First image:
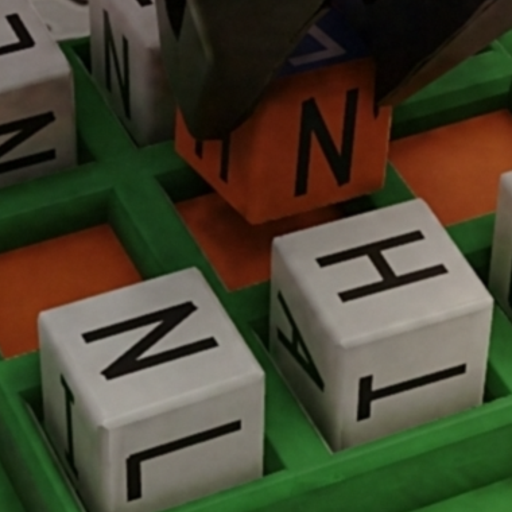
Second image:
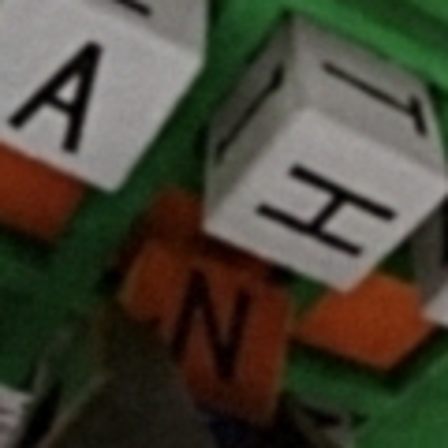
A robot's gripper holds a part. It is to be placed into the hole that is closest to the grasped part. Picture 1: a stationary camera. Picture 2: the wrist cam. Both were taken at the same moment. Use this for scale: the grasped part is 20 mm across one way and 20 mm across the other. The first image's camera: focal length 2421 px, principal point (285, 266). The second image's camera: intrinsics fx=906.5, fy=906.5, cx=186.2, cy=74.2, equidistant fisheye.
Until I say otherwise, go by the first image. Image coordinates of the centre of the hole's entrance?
(274, 206)
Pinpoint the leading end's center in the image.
(278, 173)
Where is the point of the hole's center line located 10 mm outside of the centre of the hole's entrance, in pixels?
(275, 147)
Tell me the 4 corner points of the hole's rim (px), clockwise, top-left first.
(154, 175), (317, 129), (397, 238), (227, 290)
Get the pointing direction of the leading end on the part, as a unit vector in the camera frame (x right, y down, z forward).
[-0.07, 0.83, 0.56]
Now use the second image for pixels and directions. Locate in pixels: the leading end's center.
(197, 301)
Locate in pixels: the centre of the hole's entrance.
(200, 271)
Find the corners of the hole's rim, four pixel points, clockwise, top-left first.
(162, 184), (319, 250), (232, 344), (88, 289)
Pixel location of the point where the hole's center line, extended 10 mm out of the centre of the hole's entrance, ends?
(196, 327)
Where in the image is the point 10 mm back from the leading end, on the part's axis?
(181, 362)
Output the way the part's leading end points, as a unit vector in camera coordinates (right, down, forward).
[0.21, -0.60, 0.77]
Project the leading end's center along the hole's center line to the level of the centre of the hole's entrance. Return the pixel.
(200, 269)
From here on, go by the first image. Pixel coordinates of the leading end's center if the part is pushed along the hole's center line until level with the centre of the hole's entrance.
(277, 208)
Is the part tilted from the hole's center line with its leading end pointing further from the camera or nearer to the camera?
Nearer
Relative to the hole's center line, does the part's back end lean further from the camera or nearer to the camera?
Further
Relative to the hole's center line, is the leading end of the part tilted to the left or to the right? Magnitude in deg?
3 deg left
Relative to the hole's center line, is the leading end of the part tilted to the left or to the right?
Left
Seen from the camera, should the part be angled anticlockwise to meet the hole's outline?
No
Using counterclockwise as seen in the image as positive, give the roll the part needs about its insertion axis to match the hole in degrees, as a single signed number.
-6
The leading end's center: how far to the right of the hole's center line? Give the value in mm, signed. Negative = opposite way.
0.4
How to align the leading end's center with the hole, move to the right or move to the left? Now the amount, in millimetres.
0.4 mm left
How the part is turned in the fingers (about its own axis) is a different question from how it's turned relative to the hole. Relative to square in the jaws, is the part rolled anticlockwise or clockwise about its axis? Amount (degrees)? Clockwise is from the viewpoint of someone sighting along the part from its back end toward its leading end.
13 deg anticlockwise
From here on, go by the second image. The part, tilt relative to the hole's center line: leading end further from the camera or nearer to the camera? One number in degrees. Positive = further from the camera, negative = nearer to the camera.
-4
